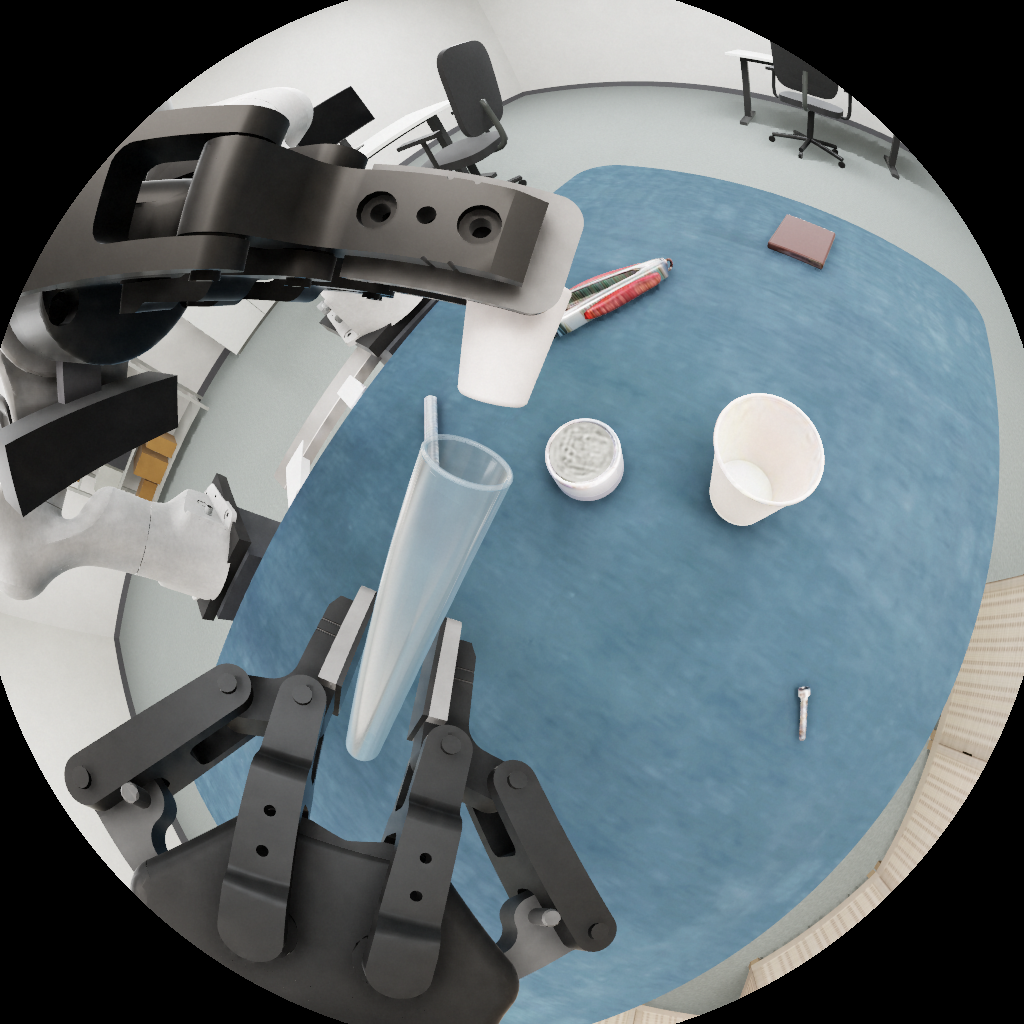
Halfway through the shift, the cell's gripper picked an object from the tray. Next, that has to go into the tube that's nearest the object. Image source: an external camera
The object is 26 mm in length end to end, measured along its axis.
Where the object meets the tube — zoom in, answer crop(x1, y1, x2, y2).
crop(360, 290, 600, 530)
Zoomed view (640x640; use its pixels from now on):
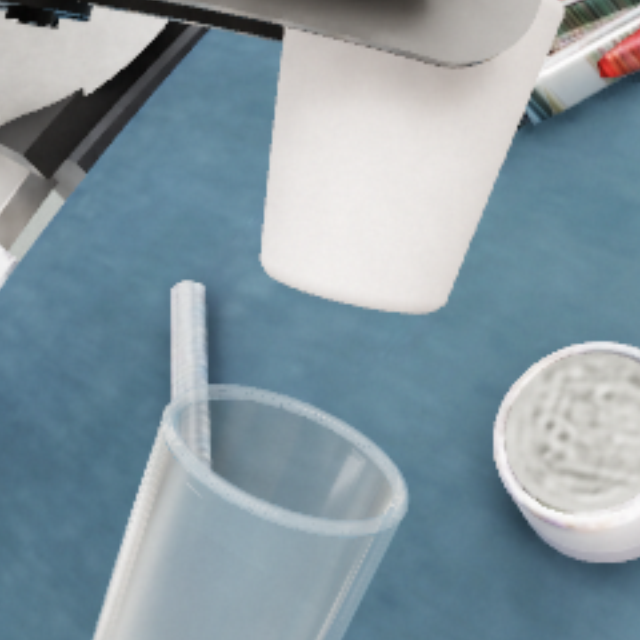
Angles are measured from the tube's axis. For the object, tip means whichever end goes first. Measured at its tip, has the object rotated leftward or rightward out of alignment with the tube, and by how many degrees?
Rightward, 10°
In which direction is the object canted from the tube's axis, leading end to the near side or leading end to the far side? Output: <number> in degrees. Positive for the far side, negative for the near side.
-5
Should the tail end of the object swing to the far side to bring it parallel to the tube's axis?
no
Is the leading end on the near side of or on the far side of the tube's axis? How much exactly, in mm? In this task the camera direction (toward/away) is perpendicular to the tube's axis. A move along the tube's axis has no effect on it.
5.2 mm to the far side
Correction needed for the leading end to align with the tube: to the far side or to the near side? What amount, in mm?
5.2 mm to the near side
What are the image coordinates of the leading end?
(351, 286)
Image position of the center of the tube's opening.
(290, 448)
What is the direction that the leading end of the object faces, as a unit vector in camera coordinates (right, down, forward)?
[-0.24, 0.86, 0.45]
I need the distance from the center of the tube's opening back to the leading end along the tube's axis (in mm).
12.9
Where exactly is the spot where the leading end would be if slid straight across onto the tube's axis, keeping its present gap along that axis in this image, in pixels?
(351, 306)
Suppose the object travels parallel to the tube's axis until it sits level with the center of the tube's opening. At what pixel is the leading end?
(293, 421)
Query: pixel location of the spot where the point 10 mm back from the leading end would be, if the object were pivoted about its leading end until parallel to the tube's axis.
(402, 174)
